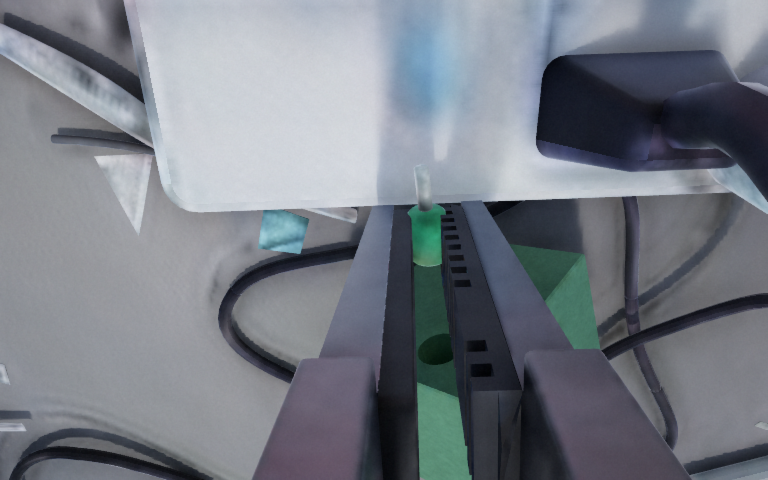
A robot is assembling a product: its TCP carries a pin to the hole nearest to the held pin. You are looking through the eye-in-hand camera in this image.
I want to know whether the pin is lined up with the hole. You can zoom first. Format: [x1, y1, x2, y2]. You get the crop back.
[280, 170, 570, 460]
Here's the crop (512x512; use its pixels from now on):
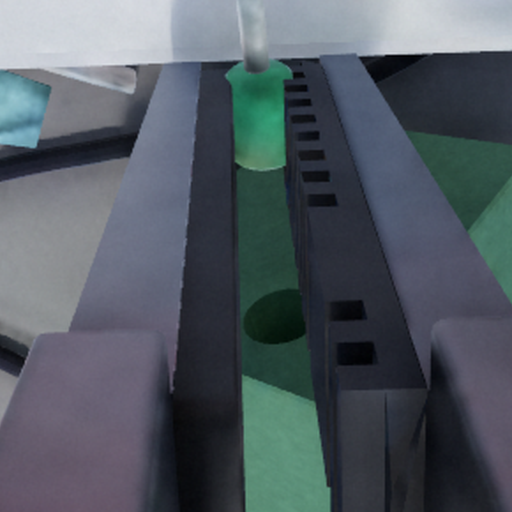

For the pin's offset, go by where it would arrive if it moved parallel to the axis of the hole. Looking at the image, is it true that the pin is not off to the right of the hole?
No
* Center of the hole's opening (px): (282, 315)
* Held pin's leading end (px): (266, 155)
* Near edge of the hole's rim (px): (290, 341)
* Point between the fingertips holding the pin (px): (262, 121)
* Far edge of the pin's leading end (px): (260, 139)
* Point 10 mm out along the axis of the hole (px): (257, 240)
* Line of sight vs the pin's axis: 61 deg
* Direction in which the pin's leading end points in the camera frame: [0.13, 0.88, 0.45]
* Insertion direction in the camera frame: [0.30, 0.84, 0.45]
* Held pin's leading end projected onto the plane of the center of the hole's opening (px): (313, 307)
